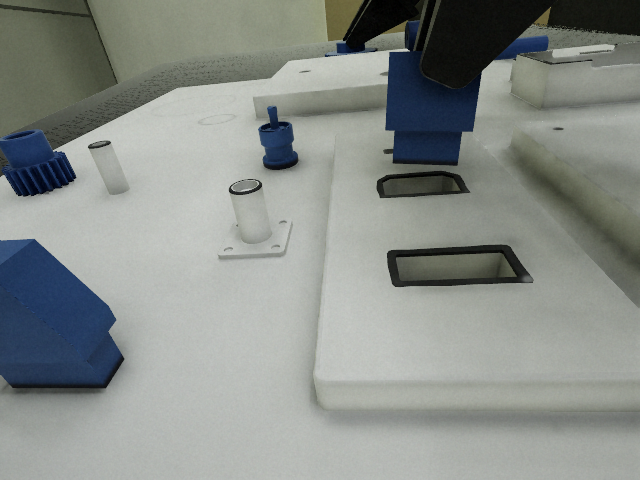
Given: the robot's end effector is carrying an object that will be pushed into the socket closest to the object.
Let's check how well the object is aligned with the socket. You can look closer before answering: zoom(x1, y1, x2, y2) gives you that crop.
zoom(360, 50, 550, 240)
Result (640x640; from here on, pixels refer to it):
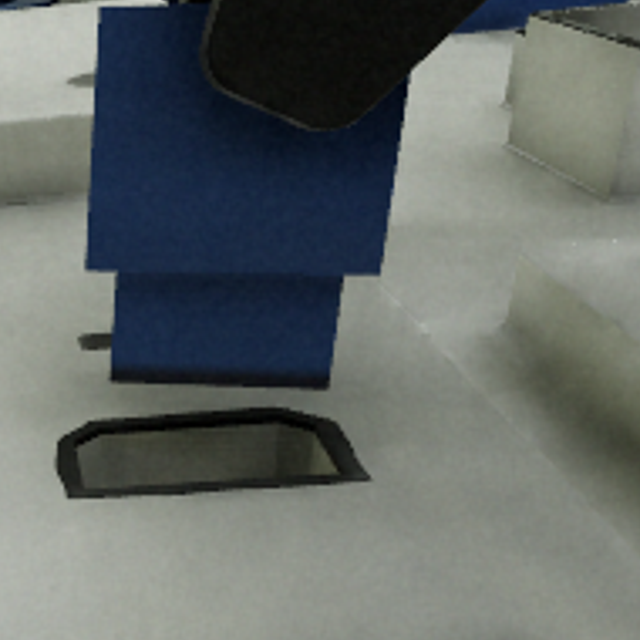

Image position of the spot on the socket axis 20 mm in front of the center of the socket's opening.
[212, 195]

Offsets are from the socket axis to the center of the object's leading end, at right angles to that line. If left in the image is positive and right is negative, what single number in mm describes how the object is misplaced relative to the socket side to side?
-1 mm

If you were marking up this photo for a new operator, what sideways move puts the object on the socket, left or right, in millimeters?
Left, 1 mm

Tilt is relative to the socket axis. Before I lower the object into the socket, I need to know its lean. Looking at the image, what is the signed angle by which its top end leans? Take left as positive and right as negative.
-3°

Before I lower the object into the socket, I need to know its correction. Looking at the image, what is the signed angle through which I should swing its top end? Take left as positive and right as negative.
3°

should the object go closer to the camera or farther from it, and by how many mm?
closer to the camera, 4 mm

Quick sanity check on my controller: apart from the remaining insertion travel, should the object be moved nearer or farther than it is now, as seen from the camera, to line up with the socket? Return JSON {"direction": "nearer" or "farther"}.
{"direction": "nearer"}

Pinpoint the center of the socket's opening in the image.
[200, 449]

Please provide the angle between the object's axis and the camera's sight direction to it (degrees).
78

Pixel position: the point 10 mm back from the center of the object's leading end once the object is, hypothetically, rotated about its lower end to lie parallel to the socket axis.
[222, 250]

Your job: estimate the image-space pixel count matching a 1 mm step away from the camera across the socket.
5.2

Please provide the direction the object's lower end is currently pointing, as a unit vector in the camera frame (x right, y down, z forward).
[0.02, 0.91, 0.42]

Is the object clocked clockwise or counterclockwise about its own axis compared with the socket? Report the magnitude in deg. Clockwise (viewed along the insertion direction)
10° clockwise

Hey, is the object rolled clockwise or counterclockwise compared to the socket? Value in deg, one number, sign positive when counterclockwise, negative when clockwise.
-10

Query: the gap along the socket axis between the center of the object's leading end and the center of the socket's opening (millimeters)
5

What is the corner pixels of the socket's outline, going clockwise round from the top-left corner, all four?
[71, 428], [308, 412], [346, 473], [83, 490]

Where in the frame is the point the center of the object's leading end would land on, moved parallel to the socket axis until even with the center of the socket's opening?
[213, 431]

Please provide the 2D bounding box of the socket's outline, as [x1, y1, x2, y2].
[71, 412, 346, 490]

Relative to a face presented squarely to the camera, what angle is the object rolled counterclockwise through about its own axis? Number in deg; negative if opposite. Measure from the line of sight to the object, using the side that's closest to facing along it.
2

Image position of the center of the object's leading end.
[216, 375]

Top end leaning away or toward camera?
away

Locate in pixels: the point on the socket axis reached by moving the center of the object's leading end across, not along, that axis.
[203, 391]
